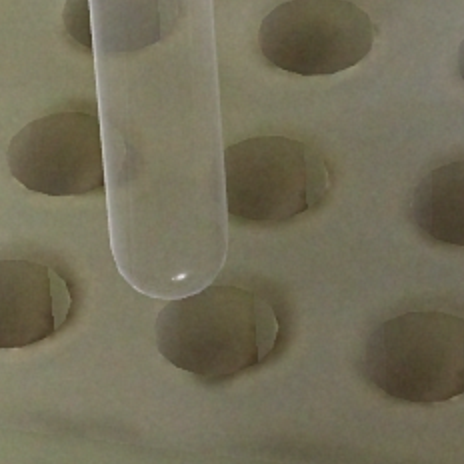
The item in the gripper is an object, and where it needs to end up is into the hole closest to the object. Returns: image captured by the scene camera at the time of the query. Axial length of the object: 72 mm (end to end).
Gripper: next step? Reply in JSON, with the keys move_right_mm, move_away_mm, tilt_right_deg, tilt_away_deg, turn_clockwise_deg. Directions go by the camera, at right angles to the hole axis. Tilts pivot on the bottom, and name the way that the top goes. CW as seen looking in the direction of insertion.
{"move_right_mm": 3.8, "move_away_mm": 3.2, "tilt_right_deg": 0, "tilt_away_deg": -2, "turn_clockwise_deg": 0}
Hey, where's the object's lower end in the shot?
(173, 283)
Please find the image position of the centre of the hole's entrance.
(215, 329)
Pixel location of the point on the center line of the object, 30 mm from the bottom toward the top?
(155, 50)
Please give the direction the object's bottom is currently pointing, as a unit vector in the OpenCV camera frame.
[0.05, 0.74, 0.67]
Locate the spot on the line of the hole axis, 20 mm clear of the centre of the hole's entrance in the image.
(205, 185)
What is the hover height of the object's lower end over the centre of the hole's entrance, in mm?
10.2 mm
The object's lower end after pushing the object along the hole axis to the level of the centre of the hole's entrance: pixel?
(178, 356)
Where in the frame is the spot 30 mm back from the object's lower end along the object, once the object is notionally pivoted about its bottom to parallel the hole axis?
(155, 57)
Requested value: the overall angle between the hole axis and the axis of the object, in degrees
1.8°
